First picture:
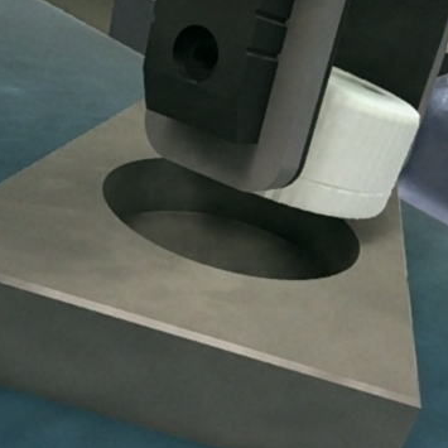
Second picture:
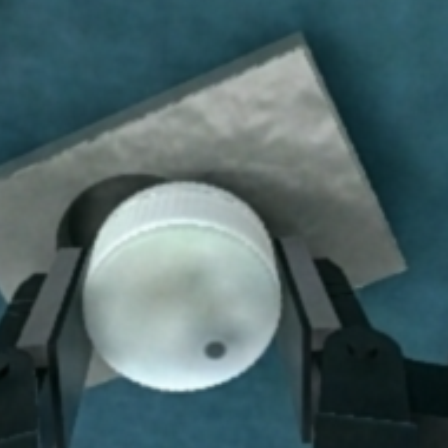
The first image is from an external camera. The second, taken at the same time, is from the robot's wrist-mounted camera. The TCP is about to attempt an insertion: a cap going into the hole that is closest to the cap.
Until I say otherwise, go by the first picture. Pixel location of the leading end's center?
(273, 165)

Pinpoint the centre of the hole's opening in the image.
(238, 211)

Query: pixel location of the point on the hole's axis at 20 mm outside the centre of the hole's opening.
(270, 91)

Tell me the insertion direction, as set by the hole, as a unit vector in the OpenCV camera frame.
[-0.31, 0.85, 0.44]

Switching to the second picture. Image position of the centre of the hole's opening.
(141, 254)

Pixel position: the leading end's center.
(183, 261)

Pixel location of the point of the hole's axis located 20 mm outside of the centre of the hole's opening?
(125, 306)

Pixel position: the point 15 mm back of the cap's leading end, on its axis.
(182, 303)

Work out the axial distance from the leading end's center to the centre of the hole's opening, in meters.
0.0058 m

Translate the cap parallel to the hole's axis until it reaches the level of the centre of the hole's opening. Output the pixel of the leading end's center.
(186, 247)

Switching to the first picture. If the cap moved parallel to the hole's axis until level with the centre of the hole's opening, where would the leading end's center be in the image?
(264, 195)

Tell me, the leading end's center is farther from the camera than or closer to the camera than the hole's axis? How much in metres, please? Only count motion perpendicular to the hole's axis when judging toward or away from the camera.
farther, 0.0102 m

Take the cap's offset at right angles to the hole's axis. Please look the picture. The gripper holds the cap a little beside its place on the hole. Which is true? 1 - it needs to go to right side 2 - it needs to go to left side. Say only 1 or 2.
2

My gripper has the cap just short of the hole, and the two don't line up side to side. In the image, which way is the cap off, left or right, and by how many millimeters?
Right, 3.6 mm

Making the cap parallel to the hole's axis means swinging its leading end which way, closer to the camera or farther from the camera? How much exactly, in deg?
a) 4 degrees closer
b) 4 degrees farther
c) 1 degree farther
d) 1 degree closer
b

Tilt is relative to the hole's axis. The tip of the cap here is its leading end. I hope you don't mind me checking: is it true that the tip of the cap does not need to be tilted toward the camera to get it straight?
Yes

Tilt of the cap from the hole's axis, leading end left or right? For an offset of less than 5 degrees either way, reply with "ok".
ok
